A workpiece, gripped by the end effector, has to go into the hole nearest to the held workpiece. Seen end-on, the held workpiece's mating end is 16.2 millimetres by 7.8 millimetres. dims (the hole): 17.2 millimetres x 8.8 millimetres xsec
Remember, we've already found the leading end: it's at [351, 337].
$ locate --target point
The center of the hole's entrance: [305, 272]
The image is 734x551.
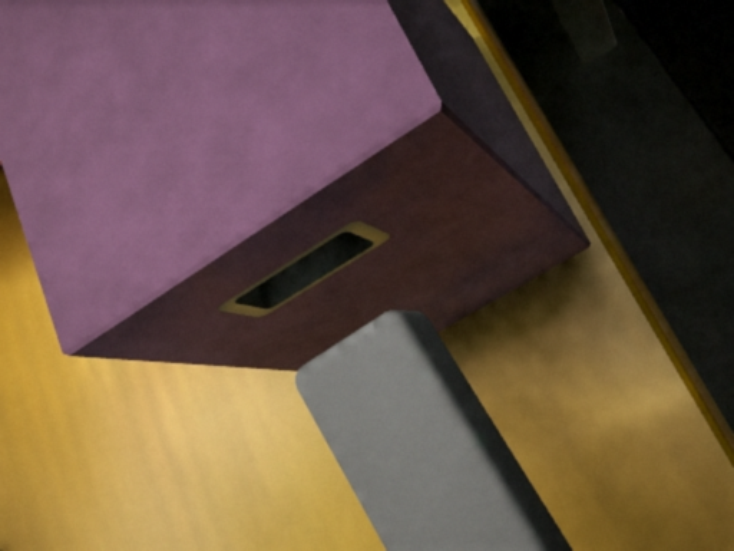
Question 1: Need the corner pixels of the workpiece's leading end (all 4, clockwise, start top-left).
[286, 374], [385, 298], [415, 300], [321, 371]
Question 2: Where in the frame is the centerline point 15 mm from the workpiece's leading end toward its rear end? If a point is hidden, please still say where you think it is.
[416, 450]
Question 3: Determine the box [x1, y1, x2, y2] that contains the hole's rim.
[231, 230, 376, 309]
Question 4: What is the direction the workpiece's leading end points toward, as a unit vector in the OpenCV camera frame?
[-0.49, -0.81, 0.31]
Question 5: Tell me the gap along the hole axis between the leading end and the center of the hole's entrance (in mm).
10.4
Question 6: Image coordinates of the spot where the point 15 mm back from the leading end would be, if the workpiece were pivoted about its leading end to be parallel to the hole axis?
[404, 456]
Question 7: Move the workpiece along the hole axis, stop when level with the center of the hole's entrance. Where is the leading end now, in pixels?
[317, 261]
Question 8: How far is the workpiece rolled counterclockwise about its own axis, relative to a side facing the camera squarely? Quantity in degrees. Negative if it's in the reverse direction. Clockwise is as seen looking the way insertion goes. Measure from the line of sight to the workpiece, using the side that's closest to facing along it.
+25.1
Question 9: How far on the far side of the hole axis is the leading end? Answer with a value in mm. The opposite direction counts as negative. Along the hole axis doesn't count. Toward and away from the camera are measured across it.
-1.8
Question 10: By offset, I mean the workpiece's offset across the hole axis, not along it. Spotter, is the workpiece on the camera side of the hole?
Yes
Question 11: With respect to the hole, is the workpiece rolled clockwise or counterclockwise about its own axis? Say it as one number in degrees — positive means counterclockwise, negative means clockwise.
+4.9
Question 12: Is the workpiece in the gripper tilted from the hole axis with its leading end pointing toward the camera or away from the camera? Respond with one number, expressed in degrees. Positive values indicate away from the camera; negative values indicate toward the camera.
+0.1
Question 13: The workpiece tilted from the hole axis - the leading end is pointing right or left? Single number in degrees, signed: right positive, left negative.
-5.8
